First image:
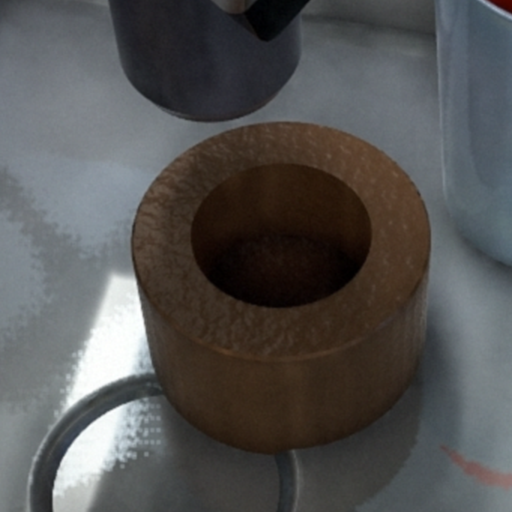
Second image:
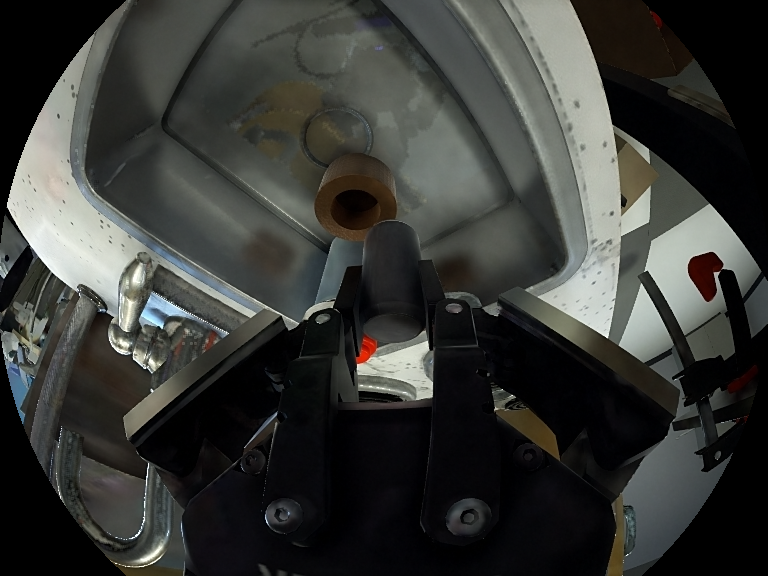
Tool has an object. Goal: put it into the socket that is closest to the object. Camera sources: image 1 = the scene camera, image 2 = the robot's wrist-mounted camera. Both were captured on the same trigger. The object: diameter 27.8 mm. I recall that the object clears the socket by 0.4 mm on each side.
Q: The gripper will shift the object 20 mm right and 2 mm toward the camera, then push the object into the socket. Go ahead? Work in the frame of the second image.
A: No. That move goes the wrong way. Shift the object 20 mm left and 2 mm toward the camera. Then slide it straight in.
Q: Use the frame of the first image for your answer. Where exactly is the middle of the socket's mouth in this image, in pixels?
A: [281, 233]
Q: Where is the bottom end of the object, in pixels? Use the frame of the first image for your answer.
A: [213, 62]
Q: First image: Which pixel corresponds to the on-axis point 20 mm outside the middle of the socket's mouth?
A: [276, 151]
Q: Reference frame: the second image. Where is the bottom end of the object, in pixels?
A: [391, 237]
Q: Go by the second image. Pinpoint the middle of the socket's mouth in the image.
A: [355, 210]
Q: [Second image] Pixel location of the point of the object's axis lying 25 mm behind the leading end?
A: [392, 273]
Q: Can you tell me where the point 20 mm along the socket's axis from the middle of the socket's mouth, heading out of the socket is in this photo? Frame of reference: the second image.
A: [352, 233]
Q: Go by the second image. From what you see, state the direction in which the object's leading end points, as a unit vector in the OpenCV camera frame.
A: [0.01, -0.77, 0.64]
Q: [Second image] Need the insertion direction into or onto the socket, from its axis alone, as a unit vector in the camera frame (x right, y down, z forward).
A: [-0.01, -0.78, 0.62]
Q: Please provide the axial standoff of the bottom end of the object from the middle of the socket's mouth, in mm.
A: 20
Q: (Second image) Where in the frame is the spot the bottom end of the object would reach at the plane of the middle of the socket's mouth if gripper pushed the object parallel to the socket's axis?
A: [390, 215]
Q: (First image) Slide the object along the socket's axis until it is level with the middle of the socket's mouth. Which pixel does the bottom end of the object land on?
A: [221, 147]
